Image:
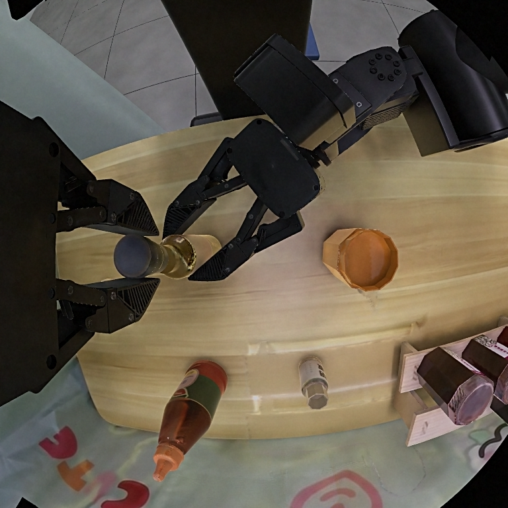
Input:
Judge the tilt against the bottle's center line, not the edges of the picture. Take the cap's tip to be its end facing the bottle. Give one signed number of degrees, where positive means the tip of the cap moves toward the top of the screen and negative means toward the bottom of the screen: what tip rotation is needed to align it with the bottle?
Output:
6
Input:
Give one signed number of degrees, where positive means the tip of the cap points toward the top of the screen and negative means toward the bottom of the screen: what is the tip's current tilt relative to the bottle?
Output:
-6
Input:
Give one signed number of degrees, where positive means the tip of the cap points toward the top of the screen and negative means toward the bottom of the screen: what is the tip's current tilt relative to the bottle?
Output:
-6
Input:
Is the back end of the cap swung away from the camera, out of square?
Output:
No
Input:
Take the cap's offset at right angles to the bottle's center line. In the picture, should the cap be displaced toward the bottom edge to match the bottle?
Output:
Yes
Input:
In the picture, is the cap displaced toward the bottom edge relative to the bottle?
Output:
No
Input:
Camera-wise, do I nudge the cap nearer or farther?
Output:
nearer
